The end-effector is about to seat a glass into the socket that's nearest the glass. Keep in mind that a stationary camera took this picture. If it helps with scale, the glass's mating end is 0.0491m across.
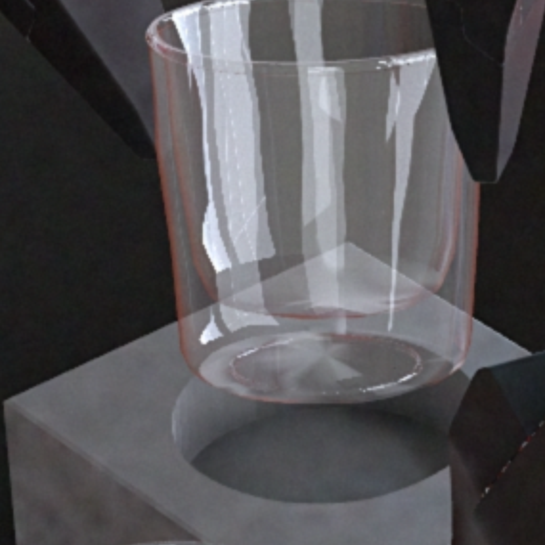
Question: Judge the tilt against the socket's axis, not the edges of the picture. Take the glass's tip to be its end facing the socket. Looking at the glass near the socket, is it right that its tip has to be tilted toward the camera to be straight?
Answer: No
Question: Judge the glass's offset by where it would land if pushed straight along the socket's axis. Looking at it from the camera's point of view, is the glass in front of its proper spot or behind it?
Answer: behind
